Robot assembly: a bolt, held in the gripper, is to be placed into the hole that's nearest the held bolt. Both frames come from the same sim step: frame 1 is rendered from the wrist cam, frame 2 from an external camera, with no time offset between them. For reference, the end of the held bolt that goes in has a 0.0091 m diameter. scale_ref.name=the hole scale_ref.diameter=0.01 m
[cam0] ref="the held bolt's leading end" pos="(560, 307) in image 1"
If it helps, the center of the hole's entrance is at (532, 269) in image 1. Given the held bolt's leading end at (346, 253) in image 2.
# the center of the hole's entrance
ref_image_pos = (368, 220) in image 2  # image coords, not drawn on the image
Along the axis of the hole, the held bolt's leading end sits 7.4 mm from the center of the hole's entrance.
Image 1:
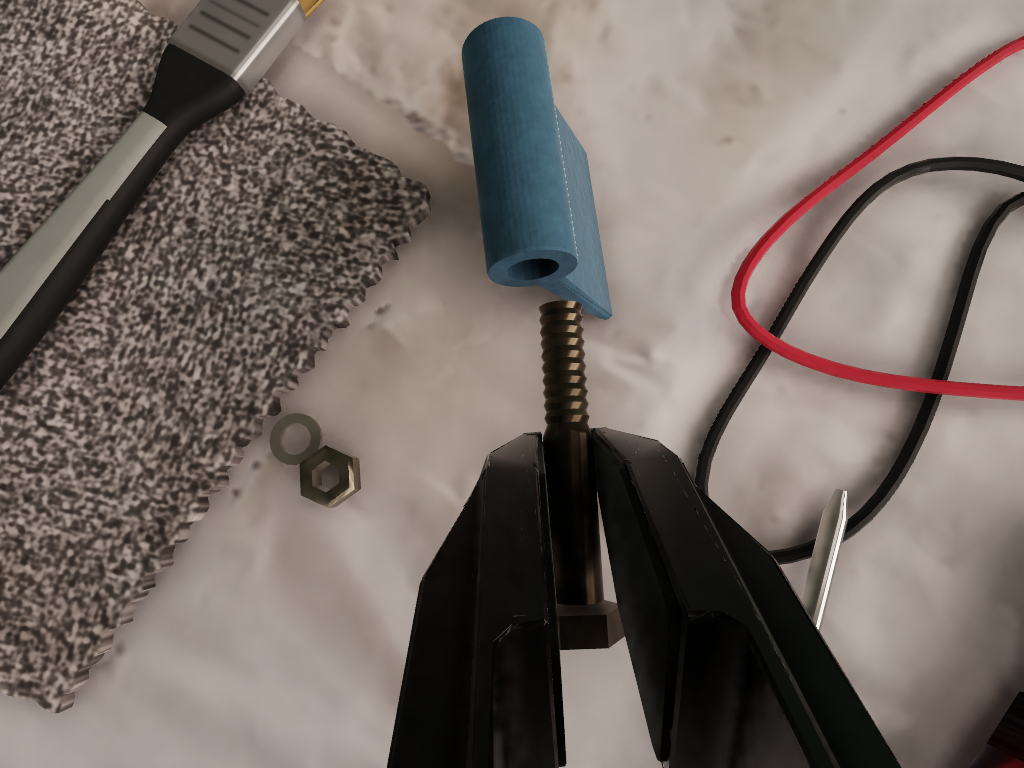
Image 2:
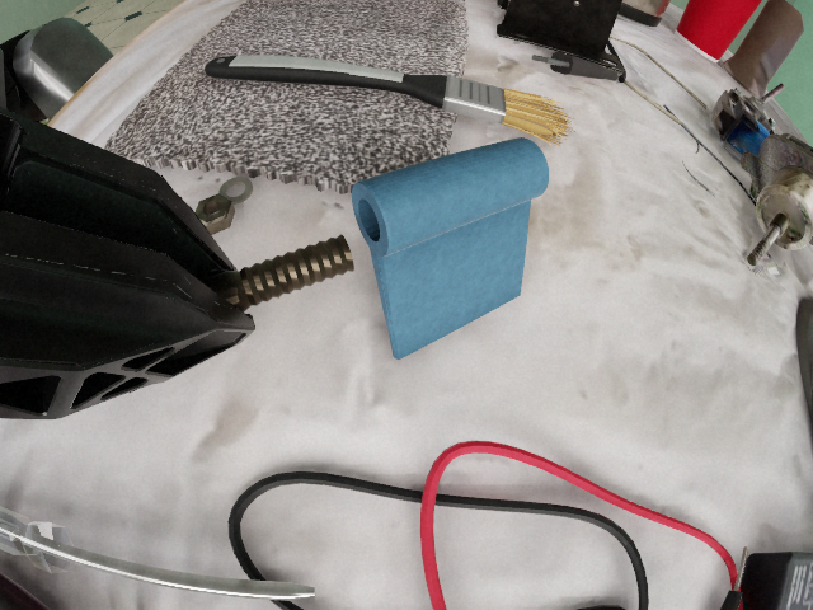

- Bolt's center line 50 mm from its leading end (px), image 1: (576, 582)
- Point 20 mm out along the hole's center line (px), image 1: (546, 372)
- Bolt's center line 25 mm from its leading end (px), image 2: (233, 292)
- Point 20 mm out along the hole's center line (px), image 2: (282, 254)
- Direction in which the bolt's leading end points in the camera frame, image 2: [0.89, -0.34, 0.30]
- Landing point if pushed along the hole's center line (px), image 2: (377, 240)
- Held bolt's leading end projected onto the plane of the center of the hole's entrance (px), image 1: (555, 271)
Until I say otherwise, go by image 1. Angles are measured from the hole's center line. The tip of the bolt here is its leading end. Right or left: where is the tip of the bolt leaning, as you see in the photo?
right
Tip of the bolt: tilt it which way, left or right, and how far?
4.5° to the left
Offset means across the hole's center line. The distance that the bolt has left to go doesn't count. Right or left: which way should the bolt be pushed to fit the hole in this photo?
It should be pushed to the left.
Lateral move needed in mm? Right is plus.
-4.2 mm
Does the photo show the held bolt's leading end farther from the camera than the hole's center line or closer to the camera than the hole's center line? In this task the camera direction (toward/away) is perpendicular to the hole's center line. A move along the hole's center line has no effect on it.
Farther
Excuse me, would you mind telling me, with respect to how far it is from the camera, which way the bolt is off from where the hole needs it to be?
Too far from the camera
